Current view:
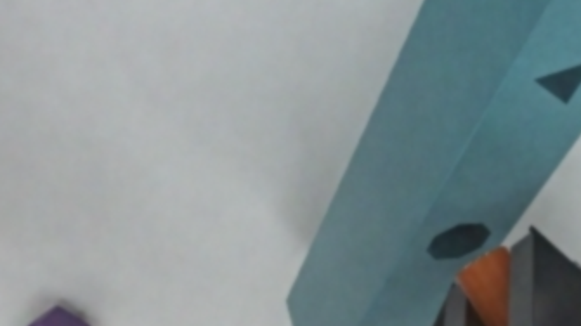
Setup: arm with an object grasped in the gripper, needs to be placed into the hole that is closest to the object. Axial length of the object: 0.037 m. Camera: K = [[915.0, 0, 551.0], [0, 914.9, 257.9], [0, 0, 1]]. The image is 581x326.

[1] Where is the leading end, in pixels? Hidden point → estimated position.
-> (480, 260)

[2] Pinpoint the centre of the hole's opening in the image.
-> (458, 241)

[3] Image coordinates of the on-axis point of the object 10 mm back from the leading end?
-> (506, 301)

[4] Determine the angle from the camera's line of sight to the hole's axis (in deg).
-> 62.2°

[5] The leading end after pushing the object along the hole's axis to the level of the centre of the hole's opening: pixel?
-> (464, 217)

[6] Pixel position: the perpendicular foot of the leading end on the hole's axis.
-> (474, 284)

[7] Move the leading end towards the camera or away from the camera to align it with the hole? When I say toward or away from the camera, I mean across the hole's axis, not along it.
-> Away

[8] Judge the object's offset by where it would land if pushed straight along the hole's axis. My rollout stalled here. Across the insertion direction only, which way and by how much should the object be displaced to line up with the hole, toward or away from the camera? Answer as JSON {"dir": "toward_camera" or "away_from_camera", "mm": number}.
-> {"dir": "away_from_camera", "mm": 10}

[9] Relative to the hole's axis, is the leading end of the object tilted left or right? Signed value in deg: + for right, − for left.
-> -11.8

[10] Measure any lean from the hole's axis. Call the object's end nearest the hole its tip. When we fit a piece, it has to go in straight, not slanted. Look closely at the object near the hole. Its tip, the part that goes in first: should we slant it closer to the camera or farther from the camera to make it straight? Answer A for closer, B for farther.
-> B

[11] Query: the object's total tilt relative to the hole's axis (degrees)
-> 22.3°
